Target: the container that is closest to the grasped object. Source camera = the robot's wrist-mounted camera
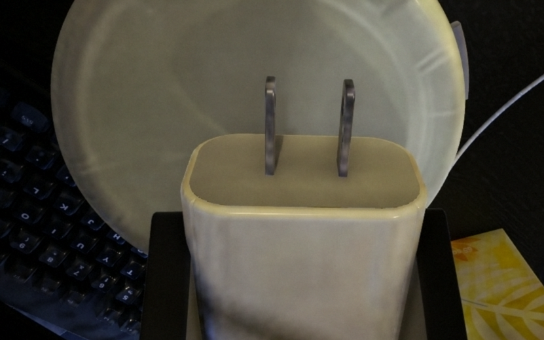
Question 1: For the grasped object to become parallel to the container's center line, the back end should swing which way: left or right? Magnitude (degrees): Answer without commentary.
5 degrees right
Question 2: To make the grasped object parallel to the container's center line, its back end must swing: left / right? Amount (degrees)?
5 degrees right
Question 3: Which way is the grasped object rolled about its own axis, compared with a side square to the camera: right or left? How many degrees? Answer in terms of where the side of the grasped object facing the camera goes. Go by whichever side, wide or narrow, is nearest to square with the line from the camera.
3 degrees right
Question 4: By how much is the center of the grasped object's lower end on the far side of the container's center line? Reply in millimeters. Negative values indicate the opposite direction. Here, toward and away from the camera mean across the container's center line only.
6
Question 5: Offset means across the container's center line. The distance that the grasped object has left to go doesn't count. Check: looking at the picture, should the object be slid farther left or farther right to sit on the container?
Farther left
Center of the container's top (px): (272, 139)
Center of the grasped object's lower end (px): (302, 218)
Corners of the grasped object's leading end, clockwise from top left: (220, 129), (388, 135), (366, 289), (229, 287)
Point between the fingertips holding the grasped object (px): (301, 225)
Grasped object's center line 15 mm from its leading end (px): (302, 262)
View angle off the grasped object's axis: 35 degrees
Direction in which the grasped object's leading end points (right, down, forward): [-0.06, -0.56, 0.82]
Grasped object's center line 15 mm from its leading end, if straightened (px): (309, 262)
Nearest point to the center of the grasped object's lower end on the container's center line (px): (280, 199)
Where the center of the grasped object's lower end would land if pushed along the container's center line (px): (291, 157)
